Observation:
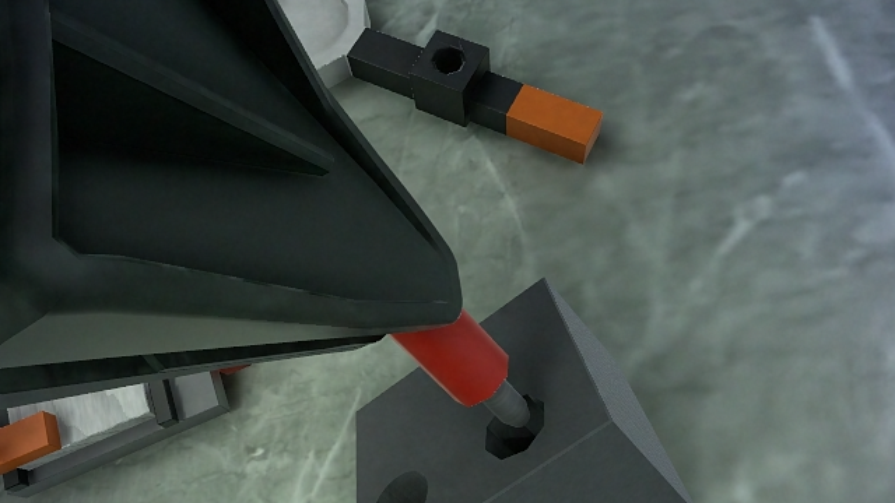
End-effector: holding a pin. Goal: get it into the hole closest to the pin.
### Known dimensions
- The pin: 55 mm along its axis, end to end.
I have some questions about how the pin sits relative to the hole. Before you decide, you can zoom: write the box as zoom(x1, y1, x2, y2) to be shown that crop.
zoom(400, 270, 620, 490)
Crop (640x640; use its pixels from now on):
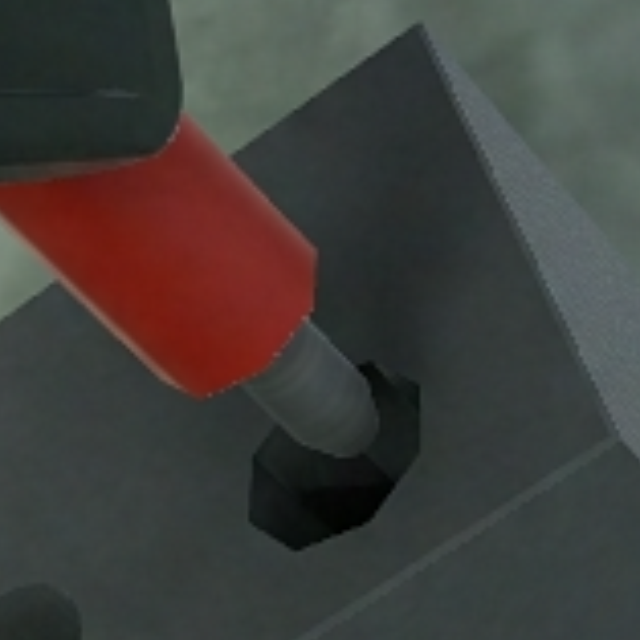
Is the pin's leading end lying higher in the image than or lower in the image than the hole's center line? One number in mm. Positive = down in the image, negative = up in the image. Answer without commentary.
-2.0
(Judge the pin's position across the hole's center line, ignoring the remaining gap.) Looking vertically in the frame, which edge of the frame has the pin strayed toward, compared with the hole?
The top edge
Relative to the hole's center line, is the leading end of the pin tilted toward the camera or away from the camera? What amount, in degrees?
toward, 1°
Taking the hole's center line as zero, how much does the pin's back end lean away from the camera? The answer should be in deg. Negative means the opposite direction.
+1
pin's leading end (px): (357, 436)
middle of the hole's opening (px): (333, 453)
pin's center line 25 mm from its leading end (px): (123, 199)
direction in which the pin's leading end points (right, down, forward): [0.62, 0.68, 0.40]
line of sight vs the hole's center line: 52°
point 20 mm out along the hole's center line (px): (153, 277)
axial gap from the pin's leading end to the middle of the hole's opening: 2.0 mm
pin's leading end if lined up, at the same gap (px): (316, 436)
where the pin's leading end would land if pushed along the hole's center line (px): (375, 453)
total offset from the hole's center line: 3.7 mm
